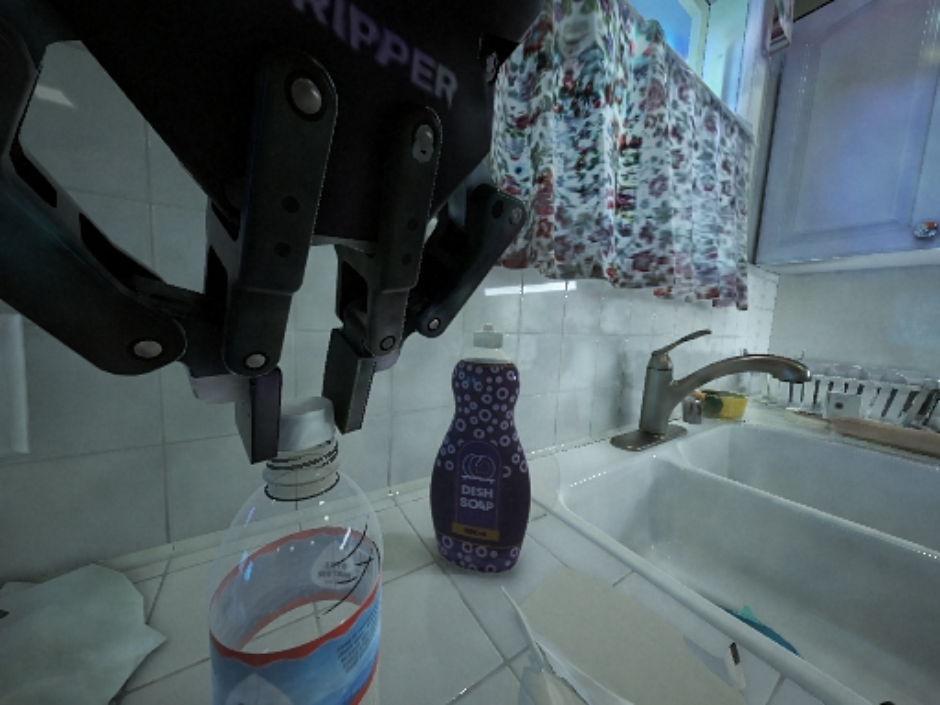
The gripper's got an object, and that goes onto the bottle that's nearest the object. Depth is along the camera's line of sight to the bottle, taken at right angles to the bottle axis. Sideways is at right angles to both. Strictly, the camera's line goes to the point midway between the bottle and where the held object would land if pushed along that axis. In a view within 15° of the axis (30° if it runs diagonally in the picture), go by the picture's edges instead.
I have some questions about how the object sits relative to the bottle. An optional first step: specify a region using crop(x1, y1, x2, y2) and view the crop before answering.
crop(170, 390, 360, 580)
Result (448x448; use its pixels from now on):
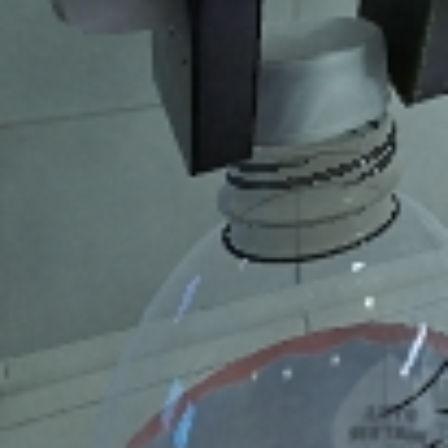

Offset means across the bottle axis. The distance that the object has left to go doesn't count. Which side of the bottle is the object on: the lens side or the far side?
the lens side

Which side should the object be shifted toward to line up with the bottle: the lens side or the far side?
the far side

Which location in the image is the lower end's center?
(304, 113)

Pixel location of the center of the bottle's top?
(314, 122)

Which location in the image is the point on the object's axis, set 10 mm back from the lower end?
(299, 54)

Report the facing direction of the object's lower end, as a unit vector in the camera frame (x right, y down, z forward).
[0.01, 0.99, 0.14]

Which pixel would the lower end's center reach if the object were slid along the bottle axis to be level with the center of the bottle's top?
(305, 131)

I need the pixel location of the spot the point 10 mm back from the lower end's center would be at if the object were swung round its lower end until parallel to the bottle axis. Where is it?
(304, 53)

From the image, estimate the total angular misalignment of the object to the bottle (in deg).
4.2
